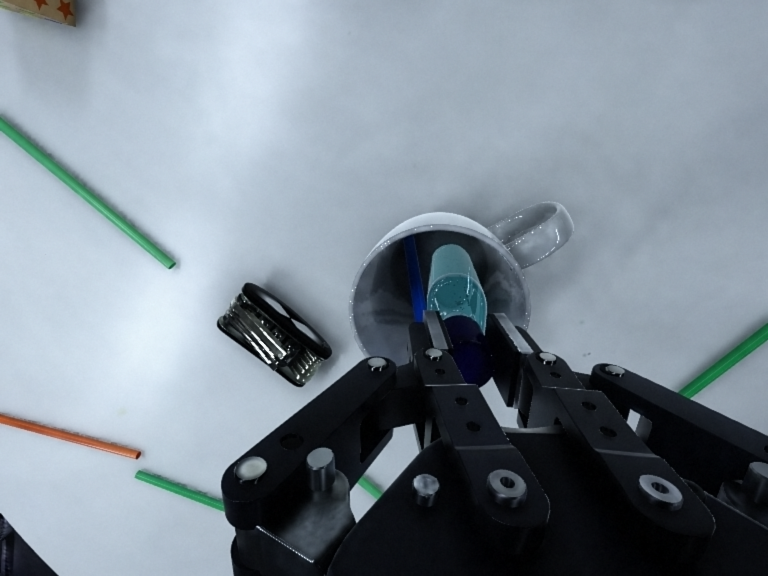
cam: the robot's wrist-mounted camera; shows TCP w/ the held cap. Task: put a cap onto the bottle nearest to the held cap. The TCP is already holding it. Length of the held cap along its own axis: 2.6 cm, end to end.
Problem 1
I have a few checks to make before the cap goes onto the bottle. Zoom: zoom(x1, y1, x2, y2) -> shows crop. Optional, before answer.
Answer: zoom(400, 290, 520, 410)
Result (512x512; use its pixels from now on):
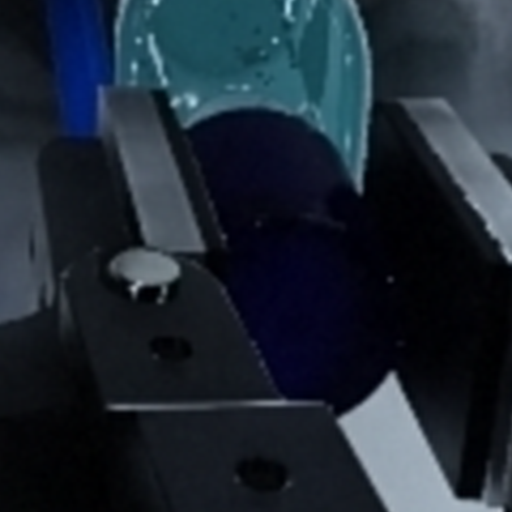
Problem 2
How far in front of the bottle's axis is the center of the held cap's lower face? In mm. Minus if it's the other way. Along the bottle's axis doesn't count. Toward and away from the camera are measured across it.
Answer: 2.9
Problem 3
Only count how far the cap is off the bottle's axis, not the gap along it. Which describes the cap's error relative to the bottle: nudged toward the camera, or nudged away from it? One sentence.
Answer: It's nudged toward the camera.
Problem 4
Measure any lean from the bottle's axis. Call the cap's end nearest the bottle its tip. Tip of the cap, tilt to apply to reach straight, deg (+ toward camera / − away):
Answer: -2°
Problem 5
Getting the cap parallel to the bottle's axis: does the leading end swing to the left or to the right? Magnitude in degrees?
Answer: right, 4°
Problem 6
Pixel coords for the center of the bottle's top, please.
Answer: (243, 152)
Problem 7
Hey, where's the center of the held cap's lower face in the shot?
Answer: (247, 200)
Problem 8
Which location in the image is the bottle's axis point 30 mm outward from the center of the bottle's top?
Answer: (255, 271)
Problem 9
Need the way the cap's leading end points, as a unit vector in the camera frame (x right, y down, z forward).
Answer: [0.06, -0.34, 0.94]
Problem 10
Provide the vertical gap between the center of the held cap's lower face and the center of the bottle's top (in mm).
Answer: 19.3 mm
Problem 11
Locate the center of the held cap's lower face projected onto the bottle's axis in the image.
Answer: (251, 224)
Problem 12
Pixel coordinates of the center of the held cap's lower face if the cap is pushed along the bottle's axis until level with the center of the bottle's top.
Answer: (240, 130)
